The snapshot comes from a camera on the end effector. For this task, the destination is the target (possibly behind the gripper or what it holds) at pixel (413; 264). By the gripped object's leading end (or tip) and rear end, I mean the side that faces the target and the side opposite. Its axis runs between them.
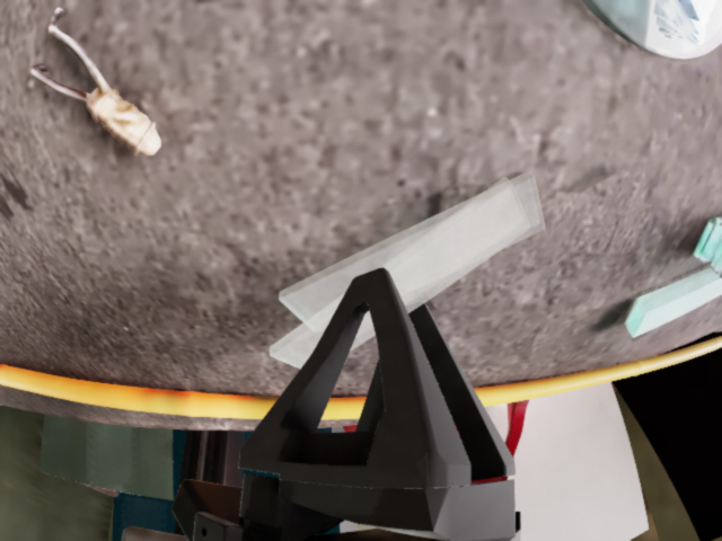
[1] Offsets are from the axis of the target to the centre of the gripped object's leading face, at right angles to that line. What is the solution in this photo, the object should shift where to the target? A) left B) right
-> B

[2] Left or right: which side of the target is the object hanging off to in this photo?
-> left

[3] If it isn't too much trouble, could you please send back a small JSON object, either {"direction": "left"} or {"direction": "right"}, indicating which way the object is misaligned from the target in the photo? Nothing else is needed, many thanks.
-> {"direction": "left"}

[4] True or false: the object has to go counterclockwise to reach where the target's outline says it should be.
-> False.

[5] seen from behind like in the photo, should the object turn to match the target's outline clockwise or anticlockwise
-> clockwise

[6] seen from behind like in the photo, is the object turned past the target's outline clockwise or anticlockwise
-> anticlockwise

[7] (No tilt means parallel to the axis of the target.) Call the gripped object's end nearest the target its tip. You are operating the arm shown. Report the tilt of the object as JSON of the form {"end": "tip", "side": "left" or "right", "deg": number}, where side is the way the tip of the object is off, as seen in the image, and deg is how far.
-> {"end": "tip", "side": "left", "deg": 7.6}

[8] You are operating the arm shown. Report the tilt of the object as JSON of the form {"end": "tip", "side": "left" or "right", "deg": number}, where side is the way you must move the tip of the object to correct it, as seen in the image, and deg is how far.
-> {"end": "tip", "side": "right", "deg": 7.6}

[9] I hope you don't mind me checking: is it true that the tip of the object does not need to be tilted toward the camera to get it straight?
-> Yes

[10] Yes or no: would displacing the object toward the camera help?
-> Yes

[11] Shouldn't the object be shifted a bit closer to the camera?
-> Yes

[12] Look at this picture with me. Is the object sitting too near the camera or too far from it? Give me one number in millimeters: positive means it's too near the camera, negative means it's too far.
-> -1.9 mm
